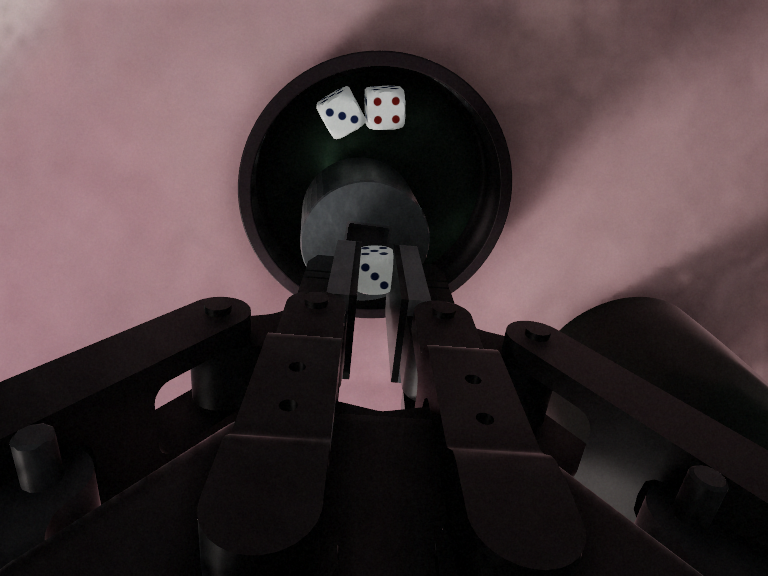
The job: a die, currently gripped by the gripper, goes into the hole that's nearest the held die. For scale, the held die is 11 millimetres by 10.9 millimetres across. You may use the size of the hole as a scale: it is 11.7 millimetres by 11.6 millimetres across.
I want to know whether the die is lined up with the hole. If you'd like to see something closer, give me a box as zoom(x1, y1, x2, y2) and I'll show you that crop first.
zoom(320, 200, 430, 310)
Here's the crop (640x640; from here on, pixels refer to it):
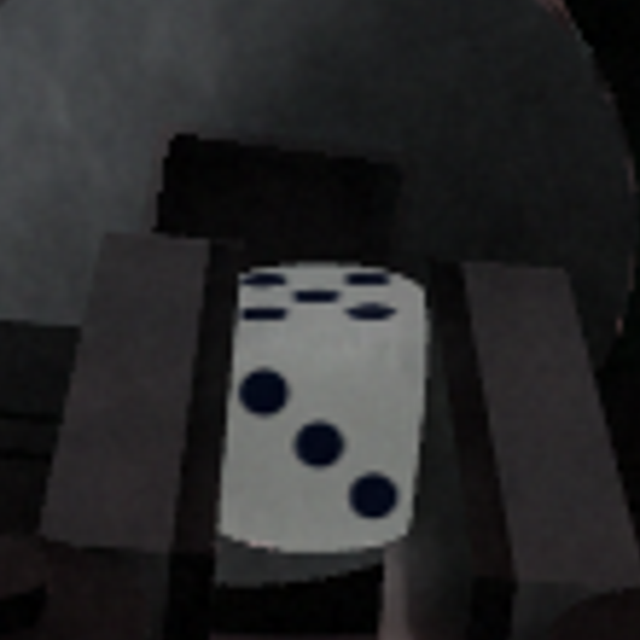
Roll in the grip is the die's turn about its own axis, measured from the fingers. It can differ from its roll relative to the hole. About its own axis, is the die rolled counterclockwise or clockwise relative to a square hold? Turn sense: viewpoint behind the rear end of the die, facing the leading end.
counterclockwise
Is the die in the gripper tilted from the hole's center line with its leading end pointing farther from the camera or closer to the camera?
farther
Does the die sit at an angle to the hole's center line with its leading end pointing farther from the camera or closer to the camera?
farther
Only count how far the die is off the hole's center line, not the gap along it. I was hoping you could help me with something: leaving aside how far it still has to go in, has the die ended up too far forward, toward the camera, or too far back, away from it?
back
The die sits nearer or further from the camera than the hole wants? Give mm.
Further, 5.3 mm.
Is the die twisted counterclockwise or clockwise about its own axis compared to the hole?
counterclockwise
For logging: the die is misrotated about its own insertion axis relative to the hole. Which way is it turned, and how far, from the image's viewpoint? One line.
counterclockwise 11 degrees
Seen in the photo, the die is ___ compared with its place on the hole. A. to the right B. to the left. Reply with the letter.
A
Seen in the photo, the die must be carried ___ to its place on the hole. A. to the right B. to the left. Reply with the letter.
B
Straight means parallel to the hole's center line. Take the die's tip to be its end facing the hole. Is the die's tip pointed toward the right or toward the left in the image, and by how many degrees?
Toward the right, 4°
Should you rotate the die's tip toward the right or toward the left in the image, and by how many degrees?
Toward the left, 4°
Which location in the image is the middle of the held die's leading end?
x=315, y=368
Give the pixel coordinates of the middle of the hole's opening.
x=267, y=258
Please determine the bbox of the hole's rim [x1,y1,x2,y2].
[133, 132, 405, 378]
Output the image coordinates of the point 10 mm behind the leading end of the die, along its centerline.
x=318, y=437
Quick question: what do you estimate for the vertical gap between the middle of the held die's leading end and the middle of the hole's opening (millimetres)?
2.4 mm
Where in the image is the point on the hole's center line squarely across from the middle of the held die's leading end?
x=272, y=278
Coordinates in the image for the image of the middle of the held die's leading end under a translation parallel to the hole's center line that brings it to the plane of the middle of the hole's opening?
x=310, y=348
